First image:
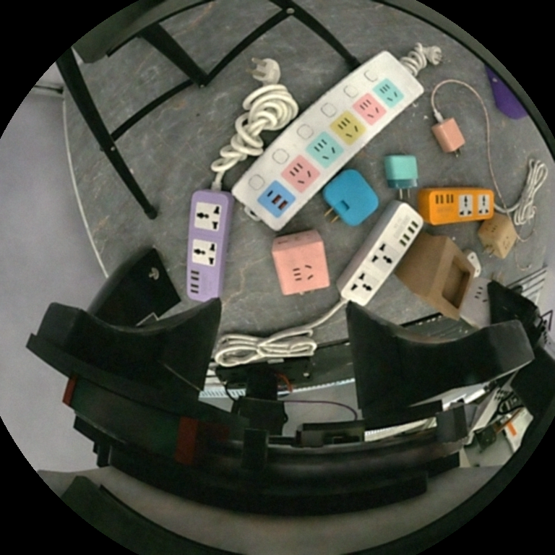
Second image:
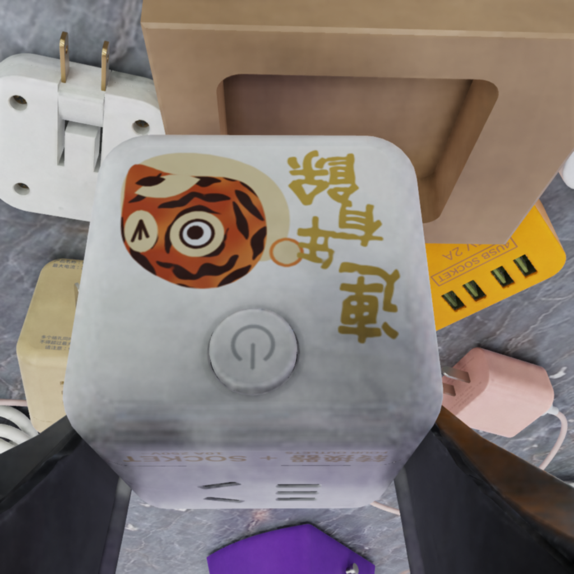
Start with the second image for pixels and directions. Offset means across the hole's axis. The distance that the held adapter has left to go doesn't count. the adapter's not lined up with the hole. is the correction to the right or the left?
to the right
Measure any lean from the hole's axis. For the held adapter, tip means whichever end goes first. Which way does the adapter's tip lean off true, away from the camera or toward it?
Away
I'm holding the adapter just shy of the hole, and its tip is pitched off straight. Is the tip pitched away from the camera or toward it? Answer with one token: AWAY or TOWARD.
AWAY
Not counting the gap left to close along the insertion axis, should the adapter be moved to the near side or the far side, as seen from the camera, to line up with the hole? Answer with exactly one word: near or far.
far
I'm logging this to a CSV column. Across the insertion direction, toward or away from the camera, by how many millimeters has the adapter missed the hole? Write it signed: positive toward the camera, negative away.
15.9
